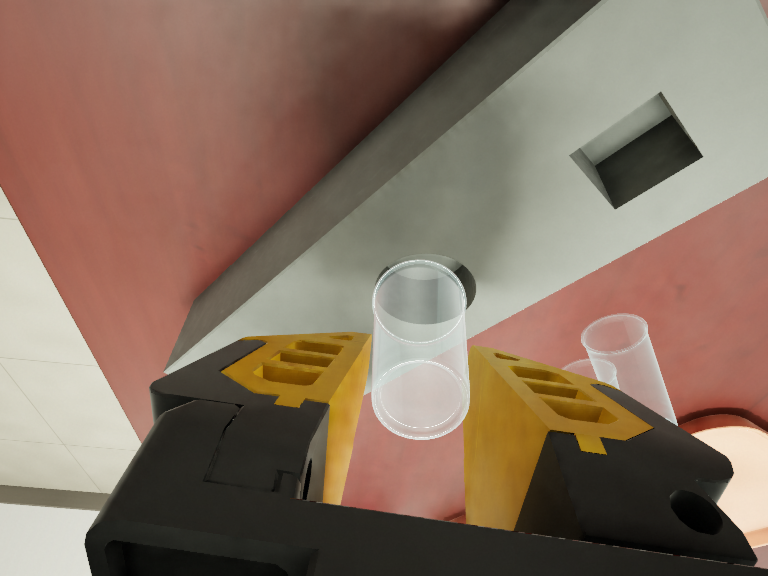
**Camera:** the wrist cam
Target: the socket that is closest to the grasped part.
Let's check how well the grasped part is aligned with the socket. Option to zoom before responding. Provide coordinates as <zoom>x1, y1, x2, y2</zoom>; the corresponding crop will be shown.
<zoom>250, 140, 640, 530</zoom>
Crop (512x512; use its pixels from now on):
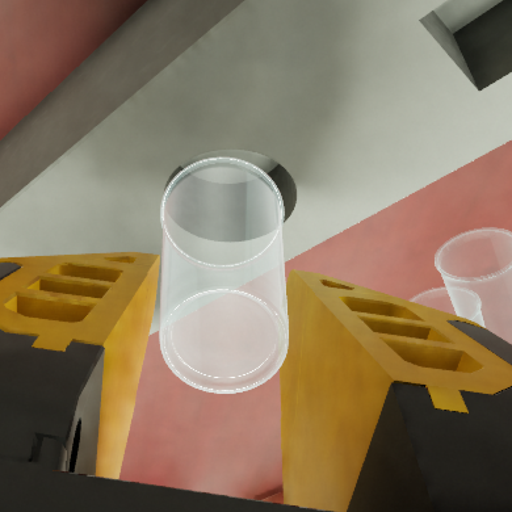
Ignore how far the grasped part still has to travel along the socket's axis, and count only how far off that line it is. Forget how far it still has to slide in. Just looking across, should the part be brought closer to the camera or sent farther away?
farther away
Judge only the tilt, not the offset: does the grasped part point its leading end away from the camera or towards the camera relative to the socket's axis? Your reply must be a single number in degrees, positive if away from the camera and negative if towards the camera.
22
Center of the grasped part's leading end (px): (221, 214)
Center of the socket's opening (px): (229, 199)
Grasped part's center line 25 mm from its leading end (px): (222, 261)
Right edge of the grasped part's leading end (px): (284, 213)
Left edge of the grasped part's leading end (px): (160, 215)
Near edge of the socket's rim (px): (229, 149)
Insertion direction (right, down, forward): [0.05, -0.71, 0.70]
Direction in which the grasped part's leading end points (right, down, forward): [0.06, -0.39, 0.92]
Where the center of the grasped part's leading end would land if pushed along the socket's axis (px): (221, 195)
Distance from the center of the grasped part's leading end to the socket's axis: 2.6 mm
